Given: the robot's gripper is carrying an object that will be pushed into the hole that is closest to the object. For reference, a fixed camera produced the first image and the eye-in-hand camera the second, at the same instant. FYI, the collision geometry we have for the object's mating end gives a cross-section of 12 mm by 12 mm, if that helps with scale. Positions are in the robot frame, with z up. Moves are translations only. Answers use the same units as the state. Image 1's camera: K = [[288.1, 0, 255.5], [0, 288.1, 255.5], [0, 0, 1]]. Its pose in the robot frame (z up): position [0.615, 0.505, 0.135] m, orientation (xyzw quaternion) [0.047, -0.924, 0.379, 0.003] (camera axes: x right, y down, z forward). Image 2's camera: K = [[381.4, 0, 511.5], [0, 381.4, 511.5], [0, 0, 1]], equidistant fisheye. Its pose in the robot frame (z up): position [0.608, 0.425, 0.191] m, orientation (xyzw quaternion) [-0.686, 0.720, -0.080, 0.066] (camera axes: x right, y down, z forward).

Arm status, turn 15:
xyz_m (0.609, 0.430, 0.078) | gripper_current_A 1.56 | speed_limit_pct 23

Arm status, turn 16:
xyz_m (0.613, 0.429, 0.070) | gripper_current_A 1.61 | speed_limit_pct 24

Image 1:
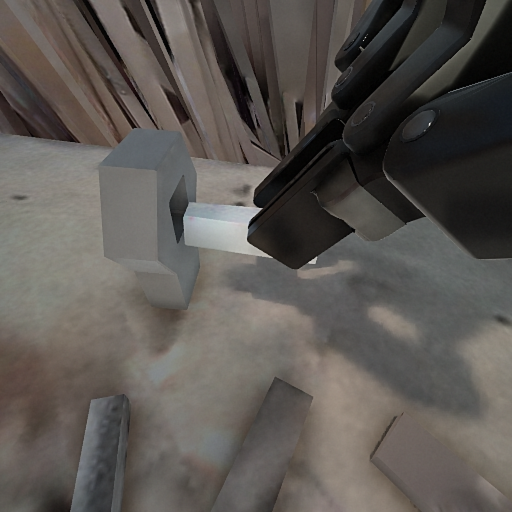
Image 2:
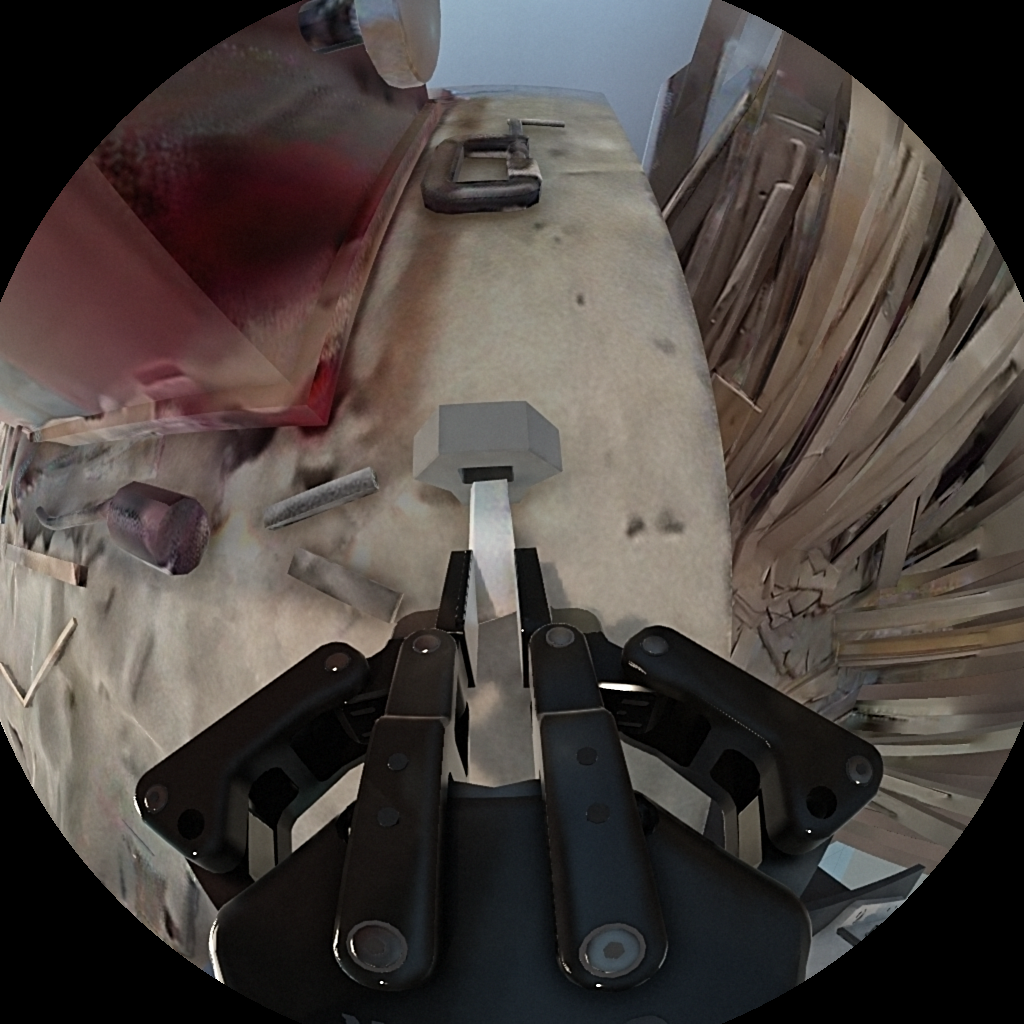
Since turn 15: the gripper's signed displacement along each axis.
(0.004, -0.001, -0.008)

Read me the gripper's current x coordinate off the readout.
0.613 m
